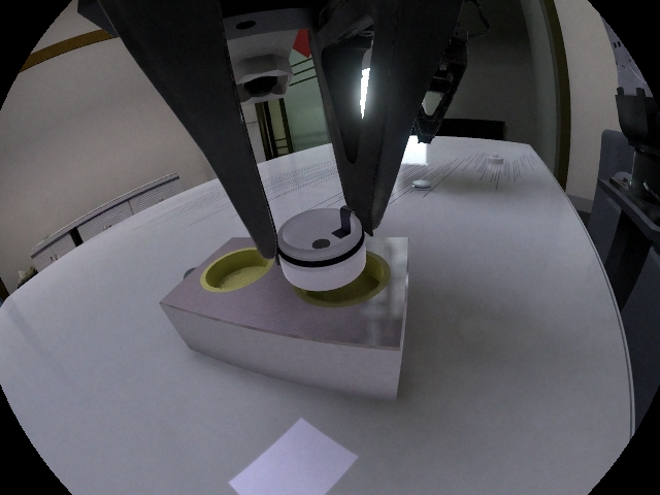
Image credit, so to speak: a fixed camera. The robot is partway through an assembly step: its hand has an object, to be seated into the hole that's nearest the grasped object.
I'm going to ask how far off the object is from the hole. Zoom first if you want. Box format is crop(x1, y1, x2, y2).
crop(250, 190, 420, 360)
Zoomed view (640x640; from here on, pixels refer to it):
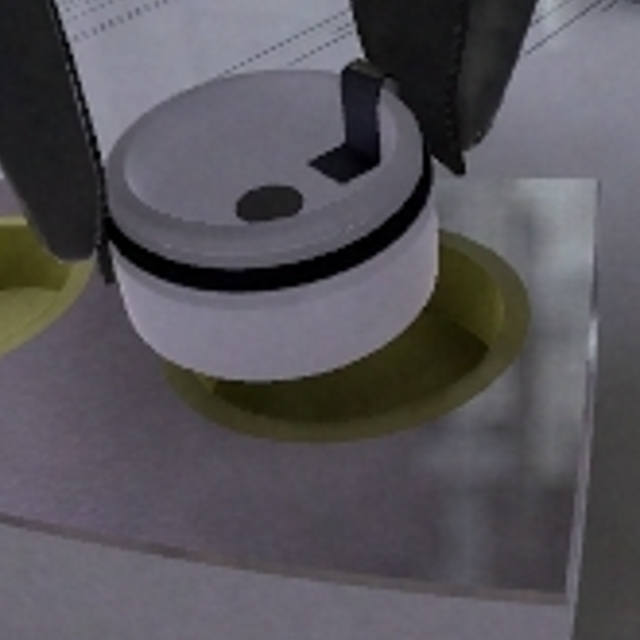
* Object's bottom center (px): (280, 270)
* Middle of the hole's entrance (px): (342, 315)
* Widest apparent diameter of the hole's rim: 318 px
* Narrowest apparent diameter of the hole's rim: 184 px
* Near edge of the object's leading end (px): (295, 382)
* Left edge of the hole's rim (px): (186, 341)
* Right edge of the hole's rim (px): (497, 287)
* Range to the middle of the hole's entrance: 8.2 cm
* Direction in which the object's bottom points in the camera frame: [0.11, 0.80, 0.59]
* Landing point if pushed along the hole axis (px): (289, 318)
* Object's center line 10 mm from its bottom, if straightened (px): (260, 166)
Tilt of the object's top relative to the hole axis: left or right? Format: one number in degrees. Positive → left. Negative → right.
-1
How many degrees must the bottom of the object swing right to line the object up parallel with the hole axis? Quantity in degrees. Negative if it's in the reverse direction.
1
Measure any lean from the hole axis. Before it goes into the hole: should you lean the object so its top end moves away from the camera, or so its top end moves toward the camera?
away
